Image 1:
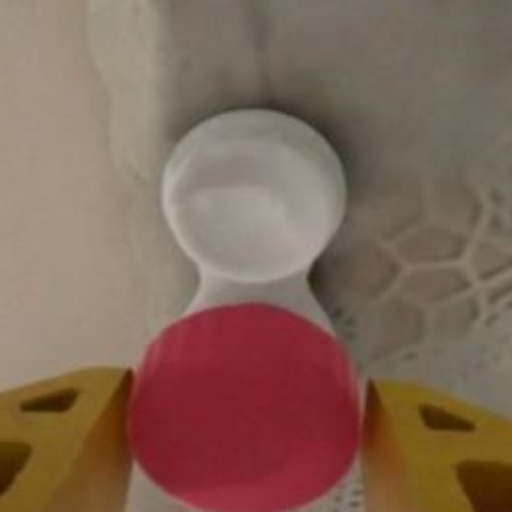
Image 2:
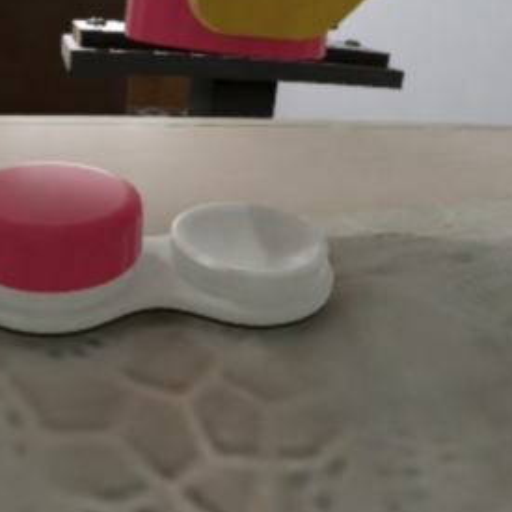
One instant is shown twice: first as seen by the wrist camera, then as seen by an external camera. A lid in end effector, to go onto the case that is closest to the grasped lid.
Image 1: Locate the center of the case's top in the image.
(252, 215)
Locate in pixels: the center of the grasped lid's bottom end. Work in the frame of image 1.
(246, 392)
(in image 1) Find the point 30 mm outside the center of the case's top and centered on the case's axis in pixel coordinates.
(244, 341)
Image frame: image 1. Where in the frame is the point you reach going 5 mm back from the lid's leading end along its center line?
(244, 422)
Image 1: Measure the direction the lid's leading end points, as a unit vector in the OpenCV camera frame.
[0.02, -0.47, 0.88]
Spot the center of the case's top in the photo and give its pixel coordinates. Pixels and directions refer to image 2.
(250, 233)
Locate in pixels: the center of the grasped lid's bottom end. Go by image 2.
(224, 43)
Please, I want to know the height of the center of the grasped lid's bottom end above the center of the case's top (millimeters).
30.3
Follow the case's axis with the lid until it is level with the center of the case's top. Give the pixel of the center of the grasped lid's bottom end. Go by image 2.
(202, 235)
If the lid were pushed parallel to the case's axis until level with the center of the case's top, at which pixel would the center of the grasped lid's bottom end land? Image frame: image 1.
(254, 259)
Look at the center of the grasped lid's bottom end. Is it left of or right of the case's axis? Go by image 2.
Left
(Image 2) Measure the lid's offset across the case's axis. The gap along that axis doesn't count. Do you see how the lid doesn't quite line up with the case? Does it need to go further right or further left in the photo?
It needs to go further right.
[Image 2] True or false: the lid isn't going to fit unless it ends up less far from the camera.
False
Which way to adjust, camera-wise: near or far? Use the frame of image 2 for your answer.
Far.
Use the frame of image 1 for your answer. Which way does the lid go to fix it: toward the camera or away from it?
Toward the camera, 8.1 mm.
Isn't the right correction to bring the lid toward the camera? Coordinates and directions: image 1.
Yes
